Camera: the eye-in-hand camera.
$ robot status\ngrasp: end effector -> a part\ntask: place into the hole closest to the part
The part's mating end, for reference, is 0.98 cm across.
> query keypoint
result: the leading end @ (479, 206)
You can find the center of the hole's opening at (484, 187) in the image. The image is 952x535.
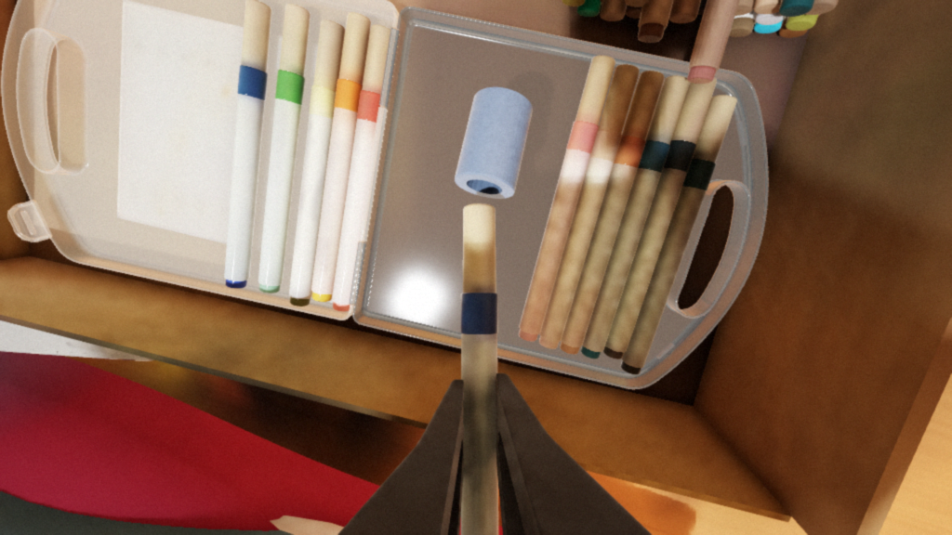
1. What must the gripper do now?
Swing the part's rear end 12.7° left, pivoting on its leading end. Move the part 2.7 mm away from the camera. Then slide it straight in.

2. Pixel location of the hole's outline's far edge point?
(482, 192)

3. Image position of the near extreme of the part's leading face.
(480, 202)

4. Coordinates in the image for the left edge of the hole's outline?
(466, 182)

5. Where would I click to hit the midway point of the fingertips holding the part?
(479, 393)

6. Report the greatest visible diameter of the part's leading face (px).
32

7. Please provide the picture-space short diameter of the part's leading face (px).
8

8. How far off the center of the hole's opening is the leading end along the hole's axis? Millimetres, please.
7.3 mm

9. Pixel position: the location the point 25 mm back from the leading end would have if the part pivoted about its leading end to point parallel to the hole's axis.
(460, 286)

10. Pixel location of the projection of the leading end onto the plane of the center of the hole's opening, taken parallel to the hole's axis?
(484, 184)

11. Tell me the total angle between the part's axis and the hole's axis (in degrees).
12.8
